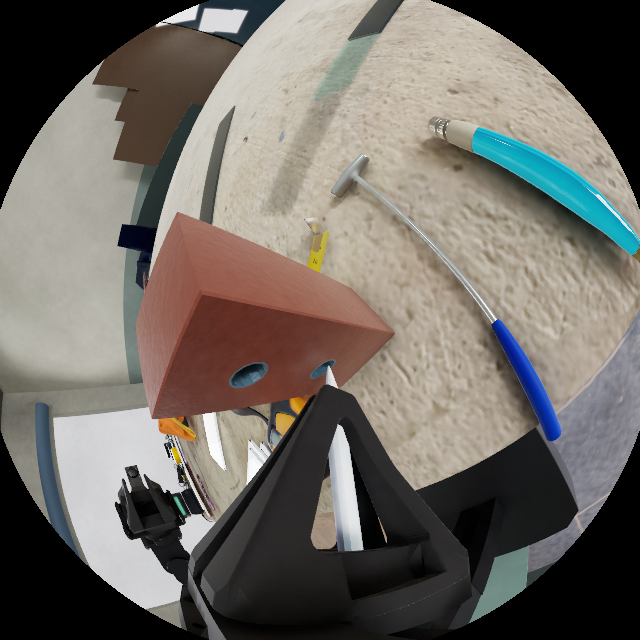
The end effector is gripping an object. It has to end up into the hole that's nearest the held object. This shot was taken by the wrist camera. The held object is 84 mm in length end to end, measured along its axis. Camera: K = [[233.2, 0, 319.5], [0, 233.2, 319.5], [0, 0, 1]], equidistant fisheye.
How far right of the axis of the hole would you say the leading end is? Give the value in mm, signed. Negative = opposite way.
+2.8
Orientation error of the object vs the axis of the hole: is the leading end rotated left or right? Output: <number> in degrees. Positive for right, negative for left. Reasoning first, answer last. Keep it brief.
Leading end at (328, 366)
50 mm back along its center line: (342, 478)
If it were straight, that would be at (398, 456)
The difference has a component of 52.6 px left
At about 2.71 px/mm, that's 52.6 / 2.71 = 19.4 mm
Its back end leans asin(19.4 / 50) = 23° that way, so its leading end points right
Final answer: +23
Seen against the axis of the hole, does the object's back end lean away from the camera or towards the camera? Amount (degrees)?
24° towards
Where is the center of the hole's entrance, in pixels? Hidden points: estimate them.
(323, 369)
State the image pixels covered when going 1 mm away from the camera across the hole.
0.7
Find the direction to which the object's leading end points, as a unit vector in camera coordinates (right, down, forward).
[-0.07, -0.63, 0.77]
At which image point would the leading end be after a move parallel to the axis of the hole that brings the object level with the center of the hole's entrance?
(327, 364)
